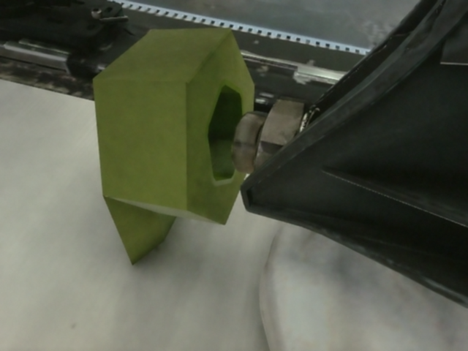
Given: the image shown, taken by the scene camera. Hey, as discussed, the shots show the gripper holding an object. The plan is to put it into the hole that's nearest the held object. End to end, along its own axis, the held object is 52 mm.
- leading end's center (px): (243, 140)
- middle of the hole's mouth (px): (228, 135)
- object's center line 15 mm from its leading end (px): (276, 147)
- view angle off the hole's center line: 70 degrees
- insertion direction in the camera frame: [-0.94, -0.12, 0.32]
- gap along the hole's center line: 8.9 mm
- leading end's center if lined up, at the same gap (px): (247, 136)
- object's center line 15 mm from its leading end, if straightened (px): (277, 143)
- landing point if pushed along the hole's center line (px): (224, 138)

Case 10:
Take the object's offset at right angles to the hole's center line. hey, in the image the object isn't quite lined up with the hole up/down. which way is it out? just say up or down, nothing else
down

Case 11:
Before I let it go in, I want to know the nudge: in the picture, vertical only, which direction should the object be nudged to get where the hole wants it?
Up

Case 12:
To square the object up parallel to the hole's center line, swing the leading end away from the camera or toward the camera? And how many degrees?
toward, 5 degrees

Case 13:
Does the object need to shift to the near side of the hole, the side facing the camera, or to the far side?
far

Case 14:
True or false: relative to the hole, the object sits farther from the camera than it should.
False

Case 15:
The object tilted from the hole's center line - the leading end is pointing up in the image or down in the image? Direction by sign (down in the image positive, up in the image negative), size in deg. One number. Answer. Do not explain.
-7

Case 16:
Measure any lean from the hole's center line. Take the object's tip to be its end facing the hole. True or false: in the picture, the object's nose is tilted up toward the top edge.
True
